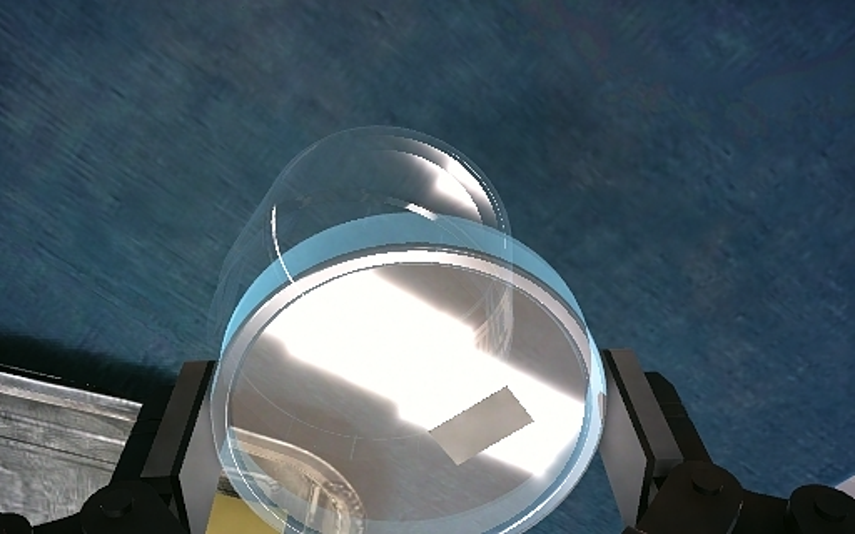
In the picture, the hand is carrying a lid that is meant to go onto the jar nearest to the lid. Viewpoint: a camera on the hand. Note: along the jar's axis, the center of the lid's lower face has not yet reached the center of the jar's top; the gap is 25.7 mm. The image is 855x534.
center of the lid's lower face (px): (408, 383)
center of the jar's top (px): (356, 354)
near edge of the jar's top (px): (381, 230)
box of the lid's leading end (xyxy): [219, 213, 591, 520]
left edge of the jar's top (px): (214, 323)
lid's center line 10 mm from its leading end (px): (410, 410)
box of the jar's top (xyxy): [215, 226, 499, 460]
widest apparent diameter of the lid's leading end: 372 px
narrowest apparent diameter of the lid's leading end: 307 px
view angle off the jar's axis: 37°
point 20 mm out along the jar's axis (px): (342, 403)
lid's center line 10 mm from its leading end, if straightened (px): (403, 412)
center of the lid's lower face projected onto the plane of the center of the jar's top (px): (418, 320)

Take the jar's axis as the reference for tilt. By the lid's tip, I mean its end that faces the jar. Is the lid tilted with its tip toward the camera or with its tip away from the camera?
It's tilted 5° with its tip away from the camera.

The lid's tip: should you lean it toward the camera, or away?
toward

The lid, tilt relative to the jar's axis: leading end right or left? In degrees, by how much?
left, 8°

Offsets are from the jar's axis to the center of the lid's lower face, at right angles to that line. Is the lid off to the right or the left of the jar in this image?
The right

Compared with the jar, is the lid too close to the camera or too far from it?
Too close

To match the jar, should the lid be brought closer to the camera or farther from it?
Farther
